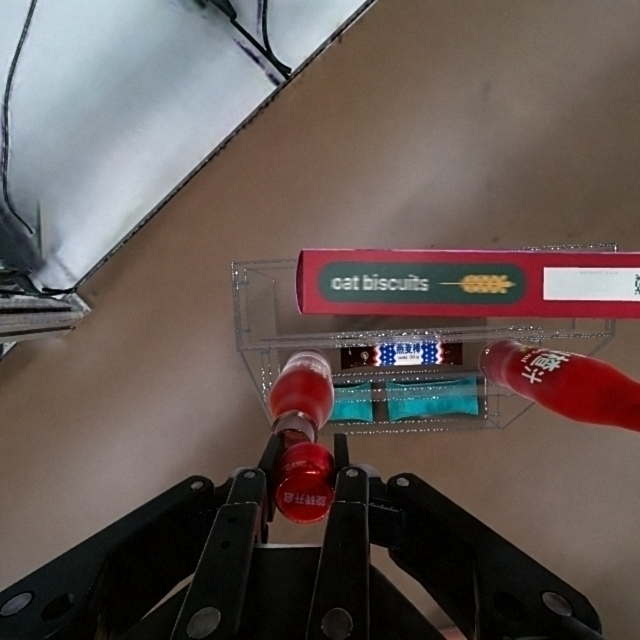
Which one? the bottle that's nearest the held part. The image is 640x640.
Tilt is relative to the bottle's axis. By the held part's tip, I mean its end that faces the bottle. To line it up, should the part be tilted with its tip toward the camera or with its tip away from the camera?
Tilt it 6° with its tip away from the camera.
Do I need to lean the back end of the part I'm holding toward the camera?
Yes.
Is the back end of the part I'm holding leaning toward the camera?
No.
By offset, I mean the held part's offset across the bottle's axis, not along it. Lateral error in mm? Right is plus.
10.0 mm
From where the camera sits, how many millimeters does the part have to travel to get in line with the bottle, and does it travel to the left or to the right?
10.0 mm, to the left
